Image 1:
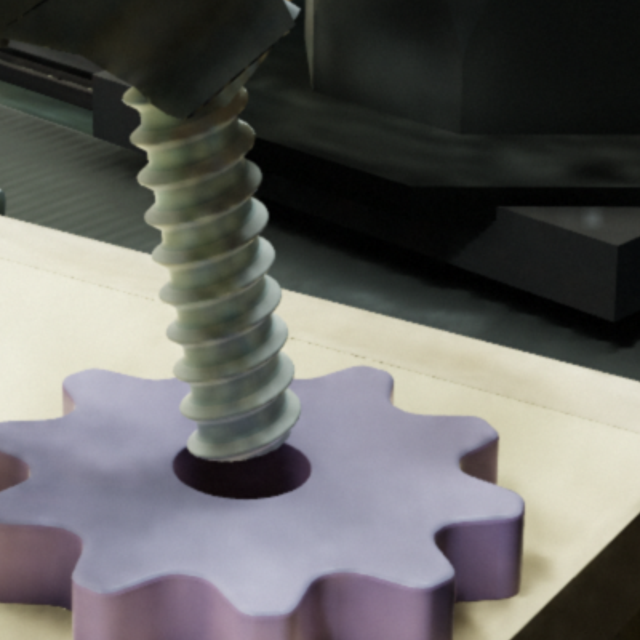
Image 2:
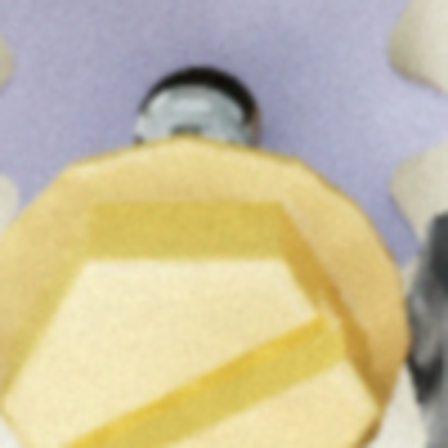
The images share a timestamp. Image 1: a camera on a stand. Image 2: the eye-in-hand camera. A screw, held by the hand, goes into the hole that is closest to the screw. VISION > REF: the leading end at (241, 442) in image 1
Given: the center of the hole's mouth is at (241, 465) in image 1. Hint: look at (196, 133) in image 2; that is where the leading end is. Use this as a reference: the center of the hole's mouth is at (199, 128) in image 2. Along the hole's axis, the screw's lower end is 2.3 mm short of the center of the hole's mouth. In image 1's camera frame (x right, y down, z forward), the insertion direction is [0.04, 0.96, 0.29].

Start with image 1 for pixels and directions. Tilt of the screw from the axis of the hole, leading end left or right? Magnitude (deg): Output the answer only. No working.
Right, 9°

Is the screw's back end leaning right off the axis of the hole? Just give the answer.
No
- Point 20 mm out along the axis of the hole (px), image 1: (242, 275)
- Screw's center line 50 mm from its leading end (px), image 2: (193, 355)
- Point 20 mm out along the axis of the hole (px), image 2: (202, 168)
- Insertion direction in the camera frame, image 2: [0.12, -0.22, 0.97]
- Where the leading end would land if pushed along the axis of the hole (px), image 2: (196, 128)
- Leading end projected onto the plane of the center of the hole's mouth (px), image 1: (241, 463)
